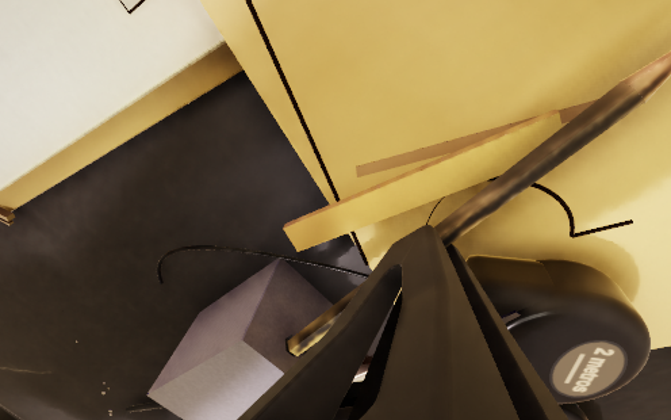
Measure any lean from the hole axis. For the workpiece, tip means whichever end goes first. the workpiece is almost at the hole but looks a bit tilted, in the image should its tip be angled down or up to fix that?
its tip should be angled up.
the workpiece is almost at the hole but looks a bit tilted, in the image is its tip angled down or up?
its tip is angled down.
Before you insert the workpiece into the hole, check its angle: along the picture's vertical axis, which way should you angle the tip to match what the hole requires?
Up
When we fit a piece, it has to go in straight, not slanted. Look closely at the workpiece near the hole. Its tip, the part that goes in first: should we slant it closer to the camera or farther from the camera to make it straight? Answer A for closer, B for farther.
A
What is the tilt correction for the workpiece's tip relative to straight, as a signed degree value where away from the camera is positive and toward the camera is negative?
-3°
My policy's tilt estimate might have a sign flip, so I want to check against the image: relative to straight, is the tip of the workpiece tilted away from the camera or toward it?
The tip is tilted away from the camera.
